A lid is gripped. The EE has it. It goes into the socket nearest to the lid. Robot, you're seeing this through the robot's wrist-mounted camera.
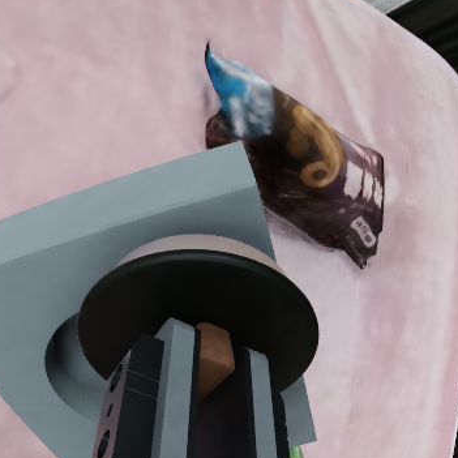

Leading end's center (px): (199, 309)
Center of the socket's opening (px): (142, 376)
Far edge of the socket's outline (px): (146, 433)
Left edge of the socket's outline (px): (46, 372)
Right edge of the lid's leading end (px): (293, 315)
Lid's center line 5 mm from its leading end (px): (198, 323)
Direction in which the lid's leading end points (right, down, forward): [0.02, -0.68, 0.74]
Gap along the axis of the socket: 7.0 mm
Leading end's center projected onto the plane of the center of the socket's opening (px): (198, 293)
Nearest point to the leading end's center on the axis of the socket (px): (142, 392)
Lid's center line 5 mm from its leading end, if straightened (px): (199, 321)
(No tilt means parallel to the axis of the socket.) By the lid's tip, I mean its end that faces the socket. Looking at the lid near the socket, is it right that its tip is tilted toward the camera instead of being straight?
Yes
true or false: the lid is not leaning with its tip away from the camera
true
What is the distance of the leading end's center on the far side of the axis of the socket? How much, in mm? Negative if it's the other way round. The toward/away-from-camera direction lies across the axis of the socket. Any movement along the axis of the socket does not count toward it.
-35.0
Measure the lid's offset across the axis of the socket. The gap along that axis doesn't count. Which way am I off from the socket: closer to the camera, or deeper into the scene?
Closer to the camera.
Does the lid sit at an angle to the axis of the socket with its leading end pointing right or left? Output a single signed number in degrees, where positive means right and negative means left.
4
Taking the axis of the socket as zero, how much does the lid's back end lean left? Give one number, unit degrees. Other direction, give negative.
4
